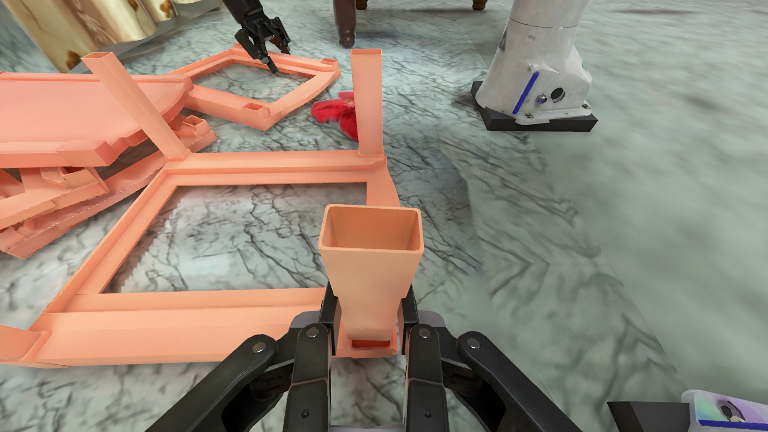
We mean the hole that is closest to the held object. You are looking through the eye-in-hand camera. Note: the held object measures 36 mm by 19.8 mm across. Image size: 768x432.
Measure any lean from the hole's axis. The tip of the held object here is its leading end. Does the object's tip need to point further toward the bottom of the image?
Yes
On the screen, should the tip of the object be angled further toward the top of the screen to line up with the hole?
No
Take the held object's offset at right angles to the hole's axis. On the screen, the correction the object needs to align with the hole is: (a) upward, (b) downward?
(b) downward
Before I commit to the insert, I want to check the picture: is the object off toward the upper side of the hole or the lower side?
It's off toward the upper side in the picture.
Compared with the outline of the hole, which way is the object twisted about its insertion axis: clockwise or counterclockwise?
It's twisted clockwise.
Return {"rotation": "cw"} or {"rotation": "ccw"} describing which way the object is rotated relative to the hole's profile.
{"rotation": "cw"}
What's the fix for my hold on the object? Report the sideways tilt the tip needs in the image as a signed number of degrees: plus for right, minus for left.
3°
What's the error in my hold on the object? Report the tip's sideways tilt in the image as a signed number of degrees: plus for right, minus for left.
-3°
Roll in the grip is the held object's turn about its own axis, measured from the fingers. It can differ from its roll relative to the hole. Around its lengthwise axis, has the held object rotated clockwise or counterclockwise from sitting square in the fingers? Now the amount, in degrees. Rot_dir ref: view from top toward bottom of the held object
2° clockwise
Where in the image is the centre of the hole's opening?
(369, 334)
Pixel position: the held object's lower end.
(369, 327)
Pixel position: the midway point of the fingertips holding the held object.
(370, 285)
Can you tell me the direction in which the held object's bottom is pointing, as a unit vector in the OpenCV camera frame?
[-0.05, 0.60, 0.80]
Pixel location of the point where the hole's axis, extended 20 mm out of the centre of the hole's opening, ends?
(368, 329)
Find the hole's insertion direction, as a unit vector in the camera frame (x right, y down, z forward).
[0.00, 0.62, 0.78]
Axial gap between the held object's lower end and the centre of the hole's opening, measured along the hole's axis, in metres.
Can't tell exactly from nearly end-on: about 0.0000 to 0.0080 m. A side view would help.
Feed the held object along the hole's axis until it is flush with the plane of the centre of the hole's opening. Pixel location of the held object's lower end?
(369, 328)
